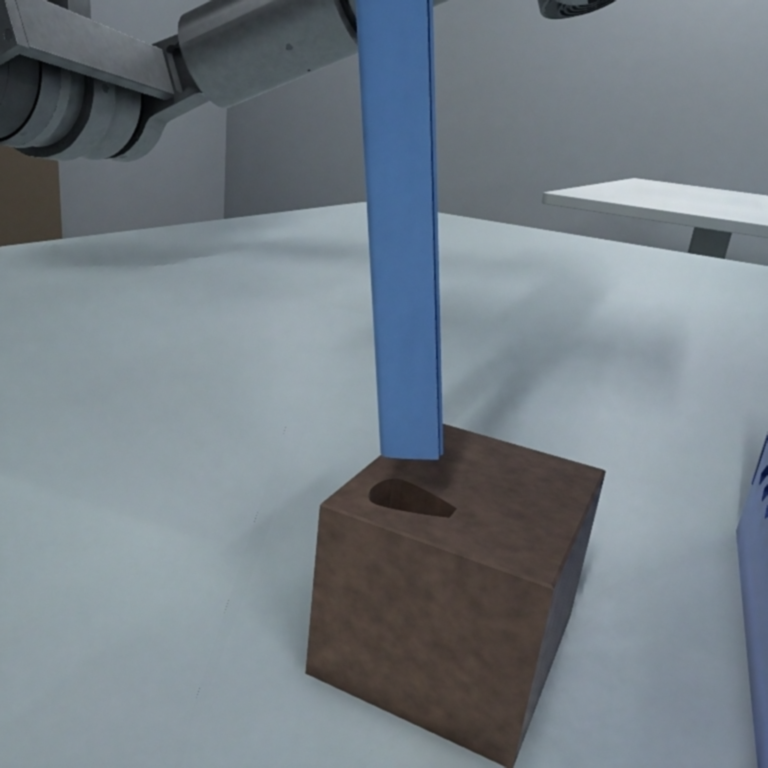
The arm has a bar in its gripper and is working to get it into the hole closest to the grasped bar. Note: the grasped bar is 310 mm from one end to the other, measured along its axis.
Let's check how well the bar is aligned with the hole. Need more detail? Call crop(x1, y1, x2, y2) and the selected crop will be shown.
crop(220, 270, 530, 580)
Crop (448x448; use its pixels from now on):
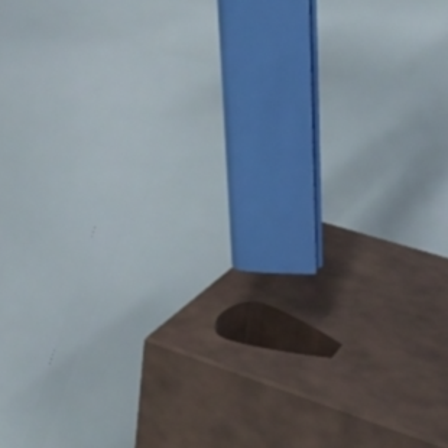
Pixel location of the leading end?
(276, 263)
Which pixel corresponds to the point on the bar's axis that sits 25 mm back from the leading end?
(269, 89)
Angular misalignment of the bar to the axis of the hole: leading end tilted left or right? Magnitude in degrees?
right, 9°
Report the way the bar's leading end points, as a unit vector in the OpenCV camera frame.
[0.05, 0.94, 0.33]
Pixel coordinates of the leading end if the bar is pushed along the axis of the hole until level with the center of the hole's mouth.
(268, 324)
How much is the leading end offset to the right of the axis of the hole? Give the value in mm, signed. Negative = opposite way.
-1.5
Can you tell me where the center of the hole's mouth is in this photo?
(278, 331)
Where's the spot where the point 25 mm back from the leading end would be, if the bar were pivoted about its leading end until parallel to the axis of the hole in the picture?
(299, 92)
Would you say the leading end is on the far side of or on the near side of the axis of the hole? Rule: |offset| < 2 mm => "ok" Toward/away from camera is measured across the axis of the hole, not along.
ok
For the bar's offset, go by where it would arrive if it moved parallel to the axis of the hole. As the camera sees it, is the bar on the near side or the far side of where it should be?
the far side
